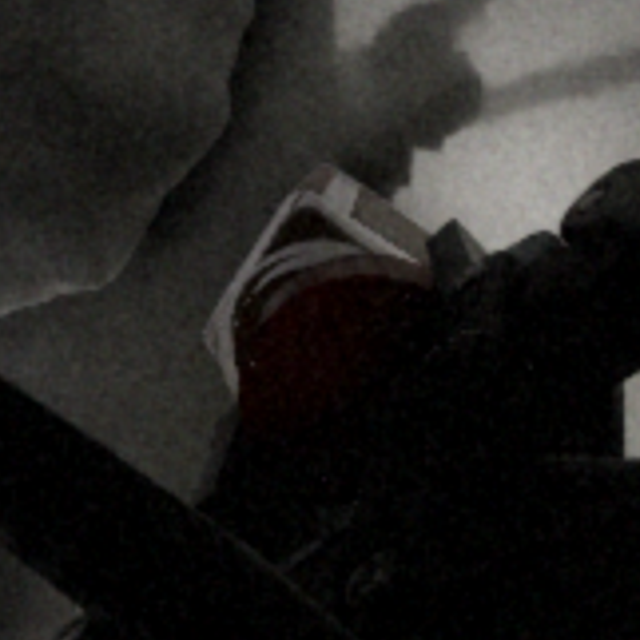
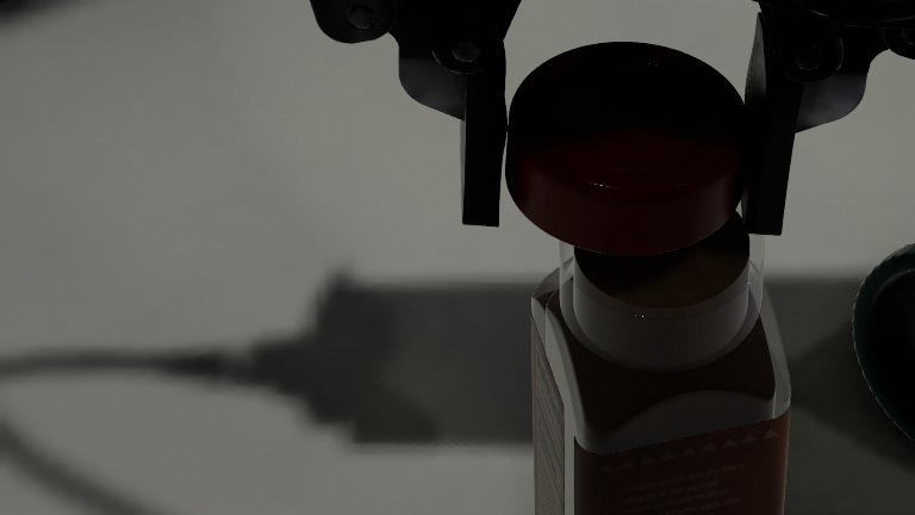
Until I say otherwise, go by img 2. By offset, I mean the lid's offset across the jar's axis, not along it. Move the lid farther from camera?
No

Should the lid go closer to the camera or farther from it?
Closer

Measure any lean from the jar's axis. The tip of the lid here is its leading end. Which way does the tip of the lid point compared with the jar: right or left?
Left

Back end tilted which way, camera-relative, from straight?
Away from the camera.

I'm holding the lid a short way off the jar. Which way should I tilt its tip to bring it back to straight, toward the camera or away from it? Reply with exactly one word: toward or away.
away

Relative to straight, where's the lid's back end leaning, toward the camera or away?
It's leaning away from the camera.

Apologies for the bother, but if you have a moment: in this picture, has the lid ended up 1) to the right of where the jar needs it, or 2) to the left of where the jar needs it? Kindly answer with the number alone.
2
